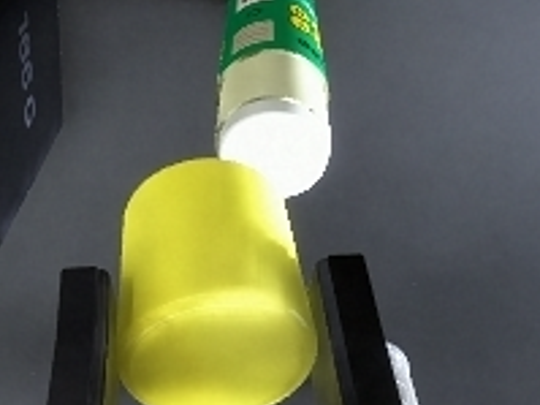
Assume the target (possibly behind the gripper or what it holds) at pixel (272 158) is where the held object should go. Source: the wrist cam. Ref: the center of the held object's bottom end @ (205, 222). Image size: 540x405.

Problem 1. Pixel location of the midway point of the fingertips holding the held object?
(212, 287)

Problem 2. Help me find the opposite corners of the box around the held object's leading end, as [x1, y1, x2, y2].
[124, 158, 285, 277]

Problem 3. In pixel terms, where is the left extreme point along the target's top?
(217, 154)

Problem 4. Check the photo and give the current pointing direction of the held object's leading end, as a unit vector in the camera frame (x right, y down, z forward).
[-0.07, -0.49, 0.87]

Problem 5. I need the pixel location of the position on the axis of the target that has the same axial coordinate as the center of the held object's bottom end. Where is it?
(273, 235)

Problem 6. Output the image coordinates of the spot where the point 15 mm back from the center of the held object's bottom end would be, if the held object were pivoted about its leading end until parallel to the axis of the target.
(197, 286)

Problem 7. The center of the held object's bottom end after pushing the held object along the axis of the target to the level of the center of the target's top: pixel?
(215, 146)

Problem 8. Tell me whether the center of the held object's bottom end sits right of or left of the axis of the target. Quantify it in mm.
13 mm left

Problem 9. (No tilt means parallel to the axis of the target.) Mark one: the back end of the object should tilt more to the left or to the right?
left

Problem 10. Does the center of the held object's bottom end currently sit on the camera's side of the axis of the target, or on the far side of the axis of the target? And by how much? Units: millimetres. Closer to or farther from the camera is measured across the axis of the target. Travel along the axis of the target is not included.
2 mm to the camera's side
